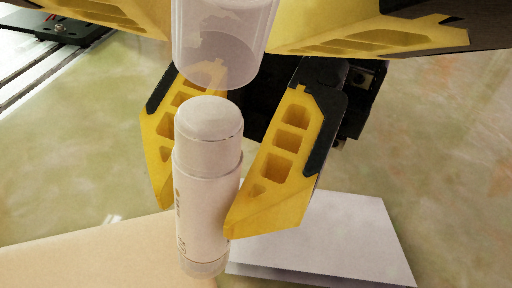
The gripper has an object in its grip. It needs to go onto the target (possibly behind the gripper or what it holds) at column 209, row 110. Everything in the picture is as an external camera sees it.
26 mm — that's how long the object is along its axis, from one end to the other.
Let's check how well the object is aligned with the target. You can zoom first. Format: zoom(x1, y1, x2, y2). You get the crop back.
zoom(100, 0, 290, 190)
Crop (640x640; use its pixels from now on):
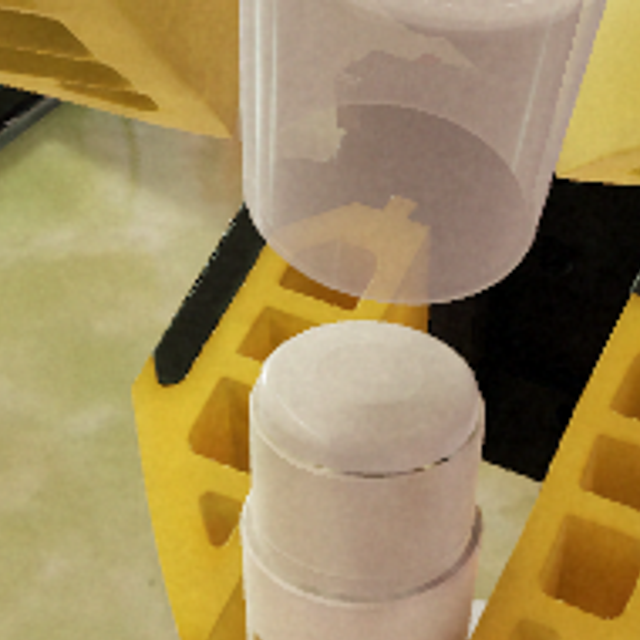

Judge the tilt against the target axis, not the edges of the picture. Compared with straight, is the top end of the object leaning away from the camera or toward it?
Toward

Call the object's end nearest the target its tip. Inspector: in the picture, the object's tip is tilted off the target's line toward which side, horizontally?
Left

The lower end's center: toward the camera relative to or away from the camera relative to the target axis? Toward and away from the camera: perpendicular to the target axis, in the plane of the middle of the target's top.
away

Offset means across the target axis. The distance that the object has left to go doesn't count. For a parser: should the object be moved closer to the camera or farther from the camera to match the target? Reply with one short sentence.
It should be moved closer to the camera.
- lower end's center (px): (393, 195)
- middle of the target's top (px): (368, 372)
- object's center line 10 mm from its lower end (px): (407, 101)
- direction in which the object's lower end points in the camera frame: [-0.21, 0.53, 0.82]
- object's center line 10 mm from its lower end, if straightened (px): (397, 81)
